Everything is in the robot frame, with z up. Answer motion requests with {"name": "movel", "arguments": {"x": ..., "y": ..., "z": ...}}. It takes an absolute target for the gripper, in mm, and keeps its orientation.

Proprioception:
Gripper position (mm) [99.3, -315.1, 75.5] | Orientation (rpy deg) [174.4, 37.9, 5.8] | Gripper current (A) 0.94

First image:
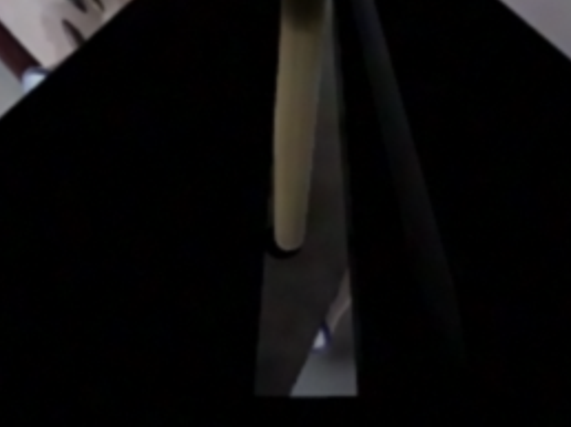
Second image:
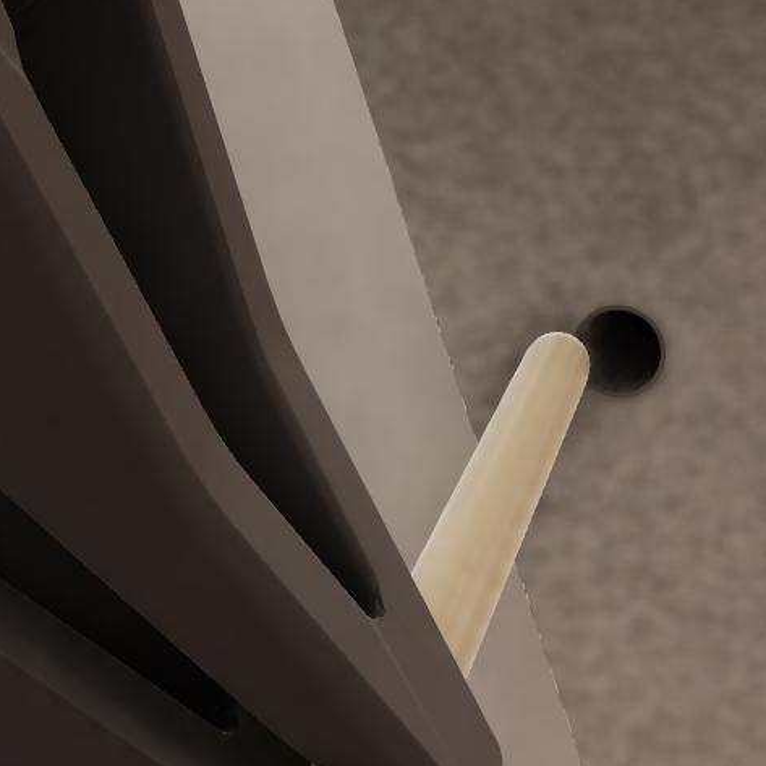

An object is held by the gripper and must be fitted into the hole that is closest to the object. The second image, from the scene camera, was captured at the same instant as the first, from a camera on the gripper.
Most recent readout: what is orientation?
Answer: [174.4, 37.9, 5.8]

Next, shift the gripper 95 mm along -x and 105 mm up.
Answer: {"name": "movel", "arguments": {"x": 4.3, "y": -315.1, "z": 180.5}}
